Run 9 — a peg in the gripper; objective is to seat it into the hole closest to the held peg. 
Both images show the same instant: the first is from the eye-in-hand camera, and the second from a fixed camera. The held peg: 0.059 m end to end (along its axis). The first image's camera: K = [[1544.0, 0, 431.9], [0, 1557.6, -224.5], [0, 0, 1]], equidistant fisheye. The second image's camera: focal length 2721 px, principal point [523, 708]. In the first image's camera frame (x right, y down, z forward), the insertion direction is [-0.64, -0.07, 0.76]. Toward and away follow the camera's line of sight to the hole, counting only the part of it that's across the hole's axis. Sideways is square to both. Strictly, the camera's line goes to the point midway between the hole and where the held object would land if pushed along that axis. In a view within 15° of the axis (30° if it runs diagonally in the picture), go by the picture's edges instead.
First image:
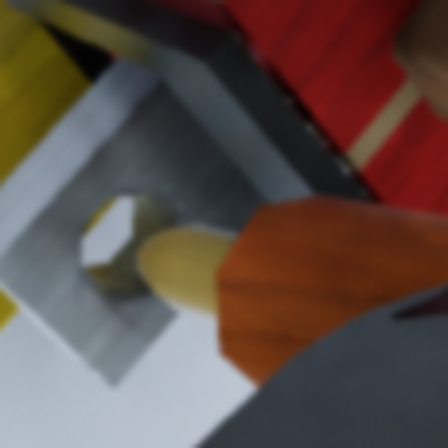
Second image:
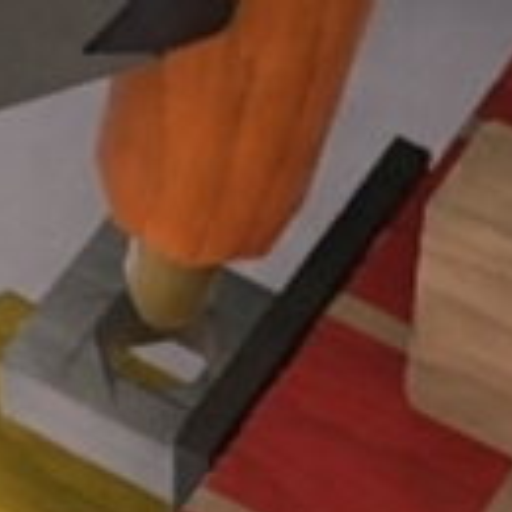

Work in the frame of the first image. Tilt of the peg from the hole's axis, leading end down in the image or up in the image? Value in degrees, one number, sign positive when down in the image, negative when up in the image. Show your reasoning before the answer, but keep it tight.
Leading end at [153, 258]
20 mm back along its center line: [334, 305]
If it were straight, that would be at [310, 354]
The difference has a component of 53.9 px up in the image
At about 15.32 px/mm, that's 53.9 / 15.32 = 3.5 mm
Its tail end leans asin(3.5 / 20) = 10° that way, so its leading end points down in the image
Final answer: 10

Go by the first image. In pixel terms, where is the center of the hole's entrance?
[130, 246]

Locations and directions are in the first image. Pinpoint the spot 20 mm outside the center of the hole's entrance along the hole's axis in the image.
[279, 339]

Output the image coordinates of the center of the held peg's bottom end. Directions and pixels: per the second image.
[161, 310]

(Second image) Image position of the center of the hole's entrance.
[160, 336]

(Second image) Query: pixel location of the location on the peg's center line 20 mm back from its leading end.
[210, 143]

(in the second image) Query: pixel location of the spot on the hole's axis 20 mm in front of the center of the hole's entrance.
[156, 155]

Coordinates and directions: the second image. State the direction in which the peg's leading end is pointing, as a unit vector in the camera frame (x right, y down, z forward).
[-0.27, 0.41, 0.87]

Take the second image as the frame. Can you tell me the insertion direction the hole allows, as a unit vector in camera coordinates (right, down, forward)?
[-0.10, 0.47, 0.88]

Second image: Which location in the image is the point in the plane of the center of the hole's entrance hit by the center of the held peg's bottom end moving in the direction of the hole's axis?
[162, 337]

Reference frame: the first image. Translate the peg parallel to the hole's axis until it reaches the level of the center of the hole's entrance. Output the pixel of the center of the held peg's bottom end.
[132, 244]

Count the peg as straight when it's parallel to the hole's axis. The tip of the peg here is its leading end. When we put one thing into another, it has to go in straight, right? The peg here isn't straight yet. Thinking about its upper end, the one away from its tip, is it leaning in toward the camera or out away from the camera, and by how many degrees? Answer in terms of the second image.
In toward the camera, 3 degrees.

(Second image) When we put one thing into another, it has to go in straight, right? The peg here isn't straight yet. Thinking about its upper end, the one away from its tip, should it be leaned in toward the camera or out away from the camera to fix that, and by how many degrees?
Out away from the camera, 3 degrees.

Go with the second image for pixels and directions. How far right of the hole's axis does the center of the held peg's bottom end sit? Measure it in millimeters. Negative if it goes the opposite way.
0.1
